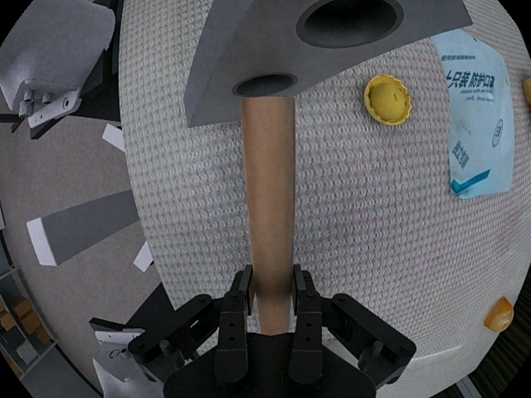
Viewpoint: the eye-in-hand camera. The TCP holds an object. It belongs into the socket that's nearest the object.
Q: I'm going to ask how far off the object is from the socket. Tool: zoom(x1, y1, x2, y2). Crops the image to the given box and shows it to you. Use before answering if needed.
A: zoom(130, 30, 400, 300)
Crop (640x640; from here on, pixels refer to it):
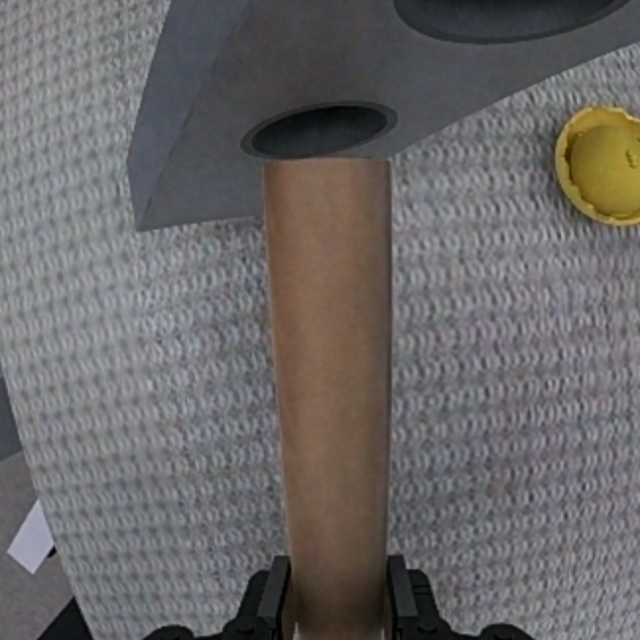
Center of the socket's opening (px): [319, 133]
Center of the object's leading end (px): [326, 162]
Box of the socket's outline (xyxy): [251, 105, 387, 155]
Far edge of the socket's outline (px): [323, 152]
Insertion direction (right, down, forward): [-0.18, -0.97, -0.19]
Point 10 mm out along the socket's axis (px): [328, 176]
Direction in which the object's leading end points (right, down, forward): [-0.04, -0.92, -0.40]
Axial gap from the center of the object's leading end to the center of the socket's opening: 5 mm
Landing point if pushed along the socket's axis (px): [321, 139]

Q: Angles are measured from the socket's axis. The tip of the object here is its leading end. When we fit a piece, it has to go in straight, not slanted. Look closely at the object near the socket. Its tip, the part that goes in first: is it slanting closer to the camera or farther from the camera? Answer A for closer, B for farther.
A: A

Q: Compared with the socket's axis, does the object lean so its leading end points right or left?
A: Right

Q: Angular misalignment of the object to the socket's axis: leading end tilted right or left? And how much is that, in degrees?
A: 9° right

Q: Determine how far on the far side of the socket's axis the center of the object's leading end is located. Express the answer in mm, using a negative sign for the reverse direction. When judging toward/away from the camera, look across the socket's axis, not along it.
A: +5
